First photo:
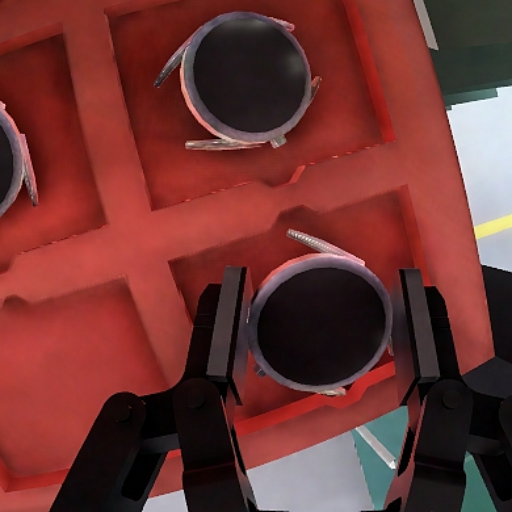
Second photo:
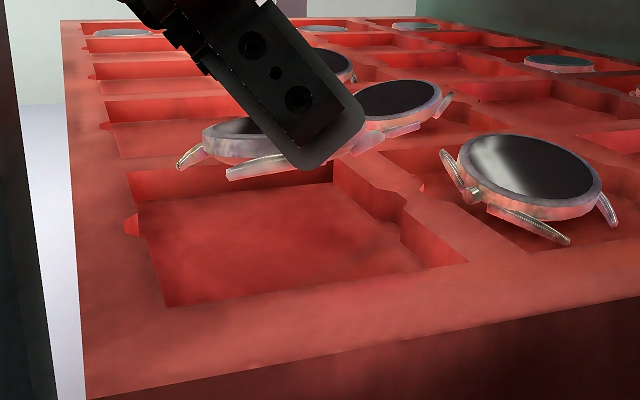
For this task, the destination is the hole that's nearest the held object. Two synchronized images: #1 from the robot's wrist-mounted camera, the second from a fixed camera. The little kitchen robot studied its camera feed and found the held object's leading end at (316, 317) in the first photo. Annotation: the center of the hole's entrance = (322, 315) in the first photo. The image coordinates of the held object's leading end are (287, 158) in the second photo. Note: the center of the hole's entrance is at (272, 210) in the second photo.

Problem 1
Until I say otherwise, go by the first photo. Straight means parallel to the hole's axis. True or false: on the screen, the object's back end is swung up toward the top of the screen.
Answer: False
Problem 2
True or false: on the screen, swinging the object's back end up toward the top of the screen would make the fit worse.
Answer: False
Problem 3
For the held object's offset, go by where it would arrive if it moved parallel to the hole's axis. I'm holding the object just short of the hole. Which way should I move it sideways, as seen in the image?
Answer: Right.
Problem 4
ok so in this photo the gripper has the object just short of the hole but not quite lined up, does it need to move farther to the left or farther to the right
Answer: farther to the right
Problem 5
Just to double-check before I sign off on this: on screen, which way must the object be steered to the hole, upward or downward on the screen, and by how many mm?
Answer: Downward, 4.1 mm
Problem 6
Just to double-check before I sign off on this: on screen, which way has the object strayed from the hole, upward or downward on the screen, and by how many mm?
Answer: Upward, 4.1 mm
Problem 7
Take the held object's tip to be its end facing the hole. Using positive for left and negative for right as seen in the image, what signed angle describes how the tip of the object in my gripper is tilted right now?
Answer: -6°
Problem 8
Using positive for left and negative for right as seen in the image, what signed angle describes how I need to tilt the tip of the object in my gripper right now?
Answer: 6°
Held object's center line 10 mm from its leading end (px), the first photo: (322, 329)
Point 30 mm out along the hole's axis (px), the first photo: (353, 343)
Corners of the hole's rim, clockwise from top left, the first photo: (162, 248), (405, 172), (446, 358), (240, 446)
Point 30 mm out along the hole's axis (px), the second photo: (272, 106)
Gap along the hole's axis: 13.5 mm
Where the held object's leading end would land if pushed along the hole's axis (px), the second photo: (286, 202)
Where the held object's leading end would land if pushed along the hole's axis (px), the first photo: (305, 306)
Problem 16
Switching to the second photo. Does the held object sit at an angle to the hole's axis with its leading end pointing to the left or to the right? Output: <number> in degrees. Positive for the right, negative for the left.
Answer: 5
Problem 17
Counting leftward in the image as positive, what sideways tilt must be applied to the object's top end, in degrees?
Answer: -5°
